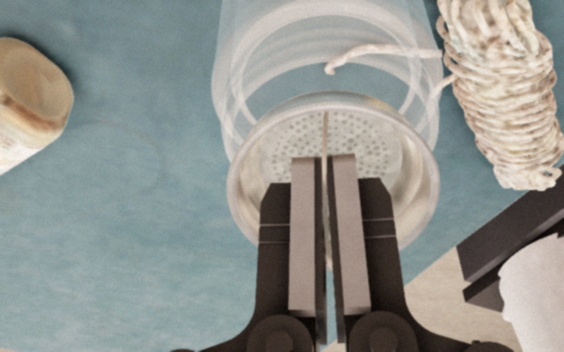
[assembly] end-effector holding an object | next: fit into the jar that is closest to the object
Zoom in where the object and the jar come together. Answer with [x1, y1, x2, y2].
[150, 0, 470, 320]
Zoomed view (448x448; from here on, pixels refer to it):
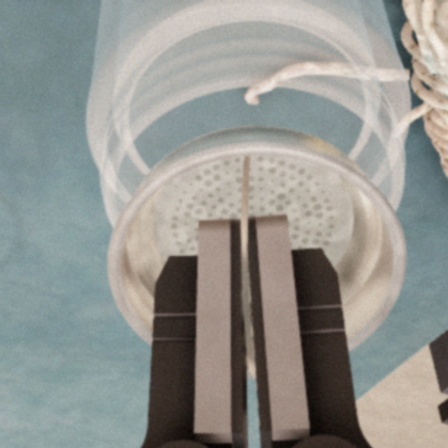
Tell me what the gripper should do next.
Swing the object's rear end 12° away from the viewer, pivoting on its leading end. Then push it straight in.
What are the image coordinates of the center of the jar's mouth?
[252, 199]
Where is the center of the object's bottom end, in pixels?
[252, 225]
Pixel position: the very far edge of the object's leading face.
[259, 311]
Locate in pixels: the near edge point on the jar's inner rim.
[243, 88]
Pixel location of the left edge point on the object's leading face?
[140, 233]
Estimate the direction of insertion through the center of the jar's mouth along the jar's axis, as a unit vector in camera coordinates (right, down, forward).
[0.00, -0.74, 0.67]
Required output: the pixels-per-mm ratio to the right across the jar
5.2
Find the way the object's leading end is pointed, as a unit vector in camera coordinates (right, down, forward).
[0.03, -0.59, 0.81]
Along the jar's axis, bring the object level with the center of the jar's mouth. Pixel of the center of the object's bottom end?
[250, 202]
